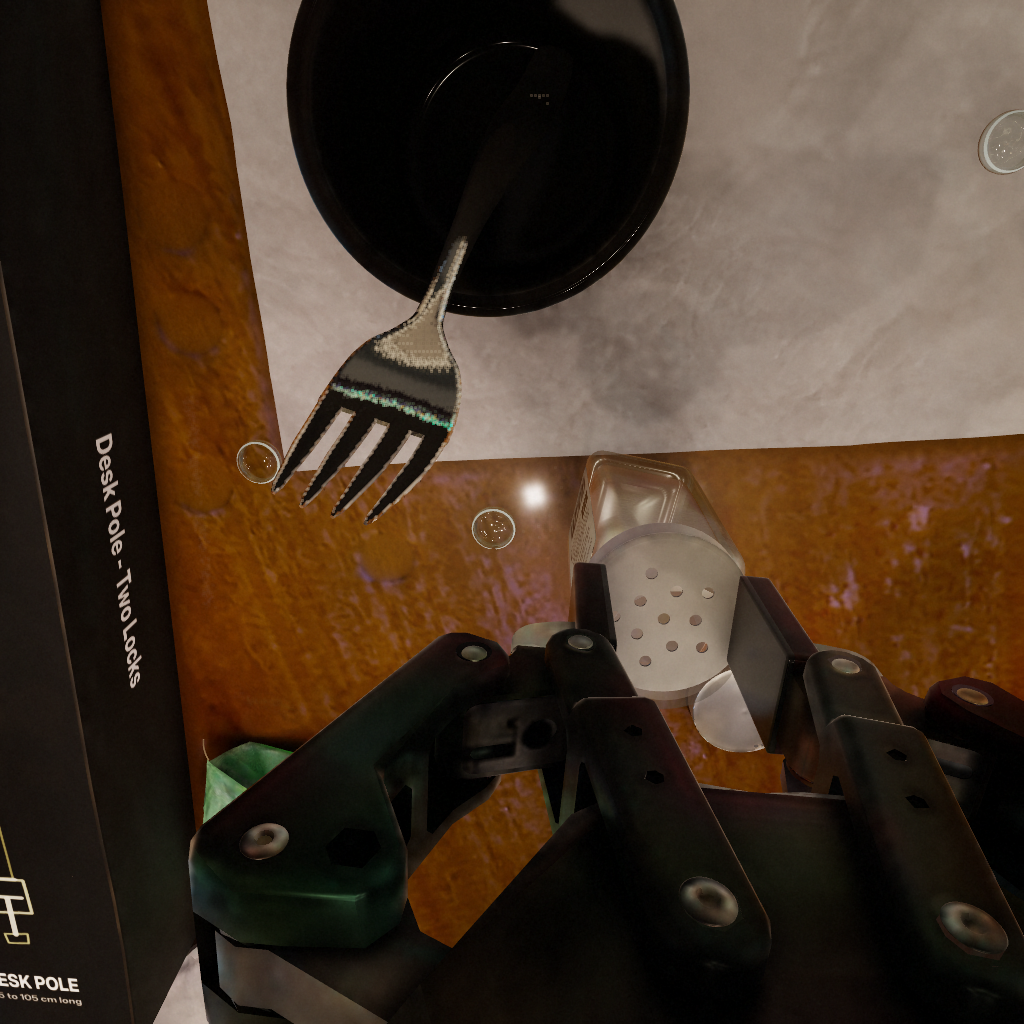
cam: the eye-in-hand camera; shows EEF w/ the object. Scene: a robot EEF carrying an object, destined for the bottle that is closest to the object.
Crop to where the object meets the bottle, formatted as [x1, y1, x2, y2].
[450, 370, 890, 810]
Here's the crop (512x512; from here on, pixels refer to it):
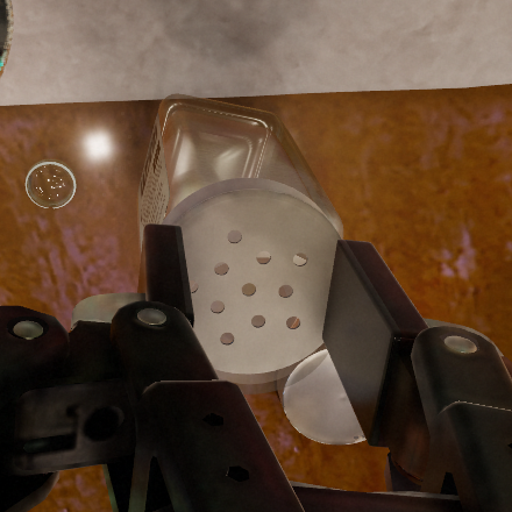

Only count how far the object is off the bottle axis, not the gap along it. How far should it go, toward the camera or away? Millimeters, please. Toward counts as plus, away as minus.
-15.1 mm

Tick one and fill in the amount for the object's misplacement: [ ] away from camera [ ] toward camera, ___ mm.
Toward camera, 15.1 mm

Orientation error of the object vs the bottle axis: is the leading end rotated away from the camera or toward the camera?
Away

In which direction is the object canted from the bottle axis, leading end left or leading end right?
Left

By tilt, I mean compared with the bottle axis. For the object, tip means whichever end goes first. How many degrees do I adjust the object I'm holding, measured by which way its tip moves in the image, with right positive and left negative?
2°

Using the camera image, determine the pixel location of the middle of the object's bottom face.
[243, 269]

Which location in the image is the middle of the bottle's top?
[252, 322]

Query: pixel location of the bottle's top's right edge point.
[338, 301]

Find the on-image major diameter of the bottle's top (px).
174 px

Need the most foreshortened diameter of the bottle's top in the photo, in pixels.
148 px

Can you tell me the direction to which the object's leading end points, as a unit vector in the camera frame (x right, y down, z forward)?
[0.05, -0.27, 0.96]

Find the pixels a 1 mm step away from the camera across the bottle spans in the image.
3.9

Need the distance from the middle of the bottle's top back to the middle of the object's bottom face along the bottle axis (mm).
3.0 mm

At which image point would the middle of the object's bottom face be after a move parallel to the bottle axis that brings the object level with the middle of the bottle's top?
[241, 262]

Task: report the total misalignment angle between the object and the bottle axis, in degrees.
5°
